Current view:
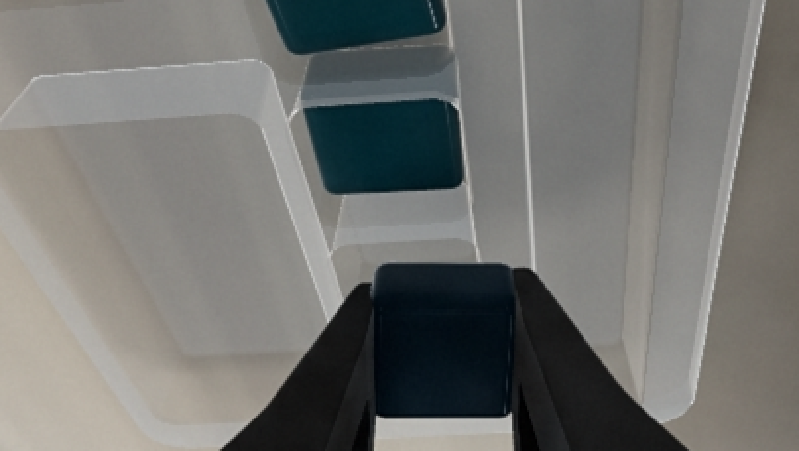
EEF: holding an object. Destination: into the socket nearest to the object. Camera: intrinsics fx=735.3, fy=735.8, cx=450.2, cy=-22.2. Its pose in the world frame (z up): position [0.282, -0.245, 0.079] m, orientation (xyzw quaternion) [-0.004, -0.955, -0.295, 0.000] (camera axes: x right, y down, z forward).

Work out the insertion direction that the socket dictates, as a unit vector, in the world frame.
[0.00, 0.00, -1.00]
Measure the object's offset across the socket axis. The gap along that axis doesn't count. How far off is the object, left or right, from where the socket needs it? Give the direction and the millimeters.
5.1 mm right
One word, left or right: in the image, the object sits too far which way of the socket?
right
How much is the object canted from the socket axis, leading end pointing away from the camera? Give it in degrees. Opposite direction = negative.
18
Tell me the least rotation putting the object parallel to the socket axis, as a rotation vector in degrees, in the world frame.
[-18, 1, 0]
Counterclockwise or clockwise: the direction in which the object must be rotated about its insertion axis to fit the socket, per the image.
counterclockwise
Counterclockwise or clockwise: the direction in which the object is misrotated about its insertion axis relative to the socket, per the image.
clockwise
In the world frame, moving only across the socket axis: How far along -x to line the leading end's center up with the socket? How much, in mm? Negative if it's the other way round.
-5.1
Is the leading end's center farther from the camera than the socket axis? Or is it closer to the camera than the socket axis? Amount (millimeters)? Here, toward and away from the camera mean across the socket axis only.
closer, 0.3 mm
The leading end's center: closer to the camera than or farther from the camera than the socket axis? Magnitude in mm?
closer, 0.3 mm
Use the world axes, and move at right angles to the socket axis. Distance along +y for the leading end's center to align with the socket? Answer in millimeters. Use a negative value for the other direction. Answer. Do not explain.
0.1
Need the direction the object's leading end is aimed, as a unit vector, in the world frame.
[0.02, 0.31, -0.95]
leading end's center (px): (443, 314)
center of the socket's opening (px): (410, 290)
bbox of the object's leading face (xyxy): [374, 255, 513, 369]
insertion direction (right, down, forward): [0.00, -0.56, 0.83]
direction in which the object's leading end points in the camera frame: [-0.02, -0.28, 0.96]
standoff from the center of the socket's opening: 4.0 mm
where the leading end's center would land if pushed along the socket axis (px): (443, 289)
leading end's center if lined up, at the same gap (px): (408, 314)
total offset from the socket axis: 5.1 mm
